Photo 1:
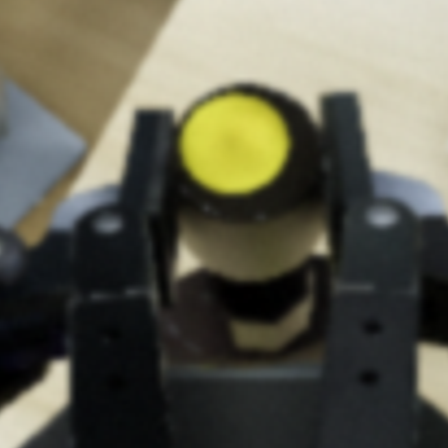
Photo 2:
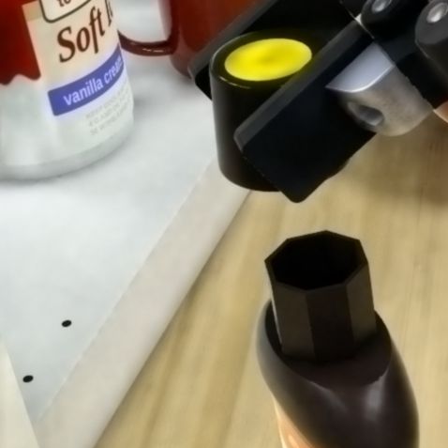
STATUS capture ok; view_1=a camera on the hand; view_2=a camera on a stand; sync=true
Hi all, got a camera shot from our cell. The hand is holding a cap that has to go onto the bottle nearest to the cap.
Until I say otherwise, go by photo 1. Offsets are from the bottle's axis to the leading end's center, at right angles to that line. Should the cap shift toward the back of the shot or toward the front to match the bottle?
Toward the front

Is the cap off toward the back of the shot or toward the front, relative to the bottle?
Toward the back
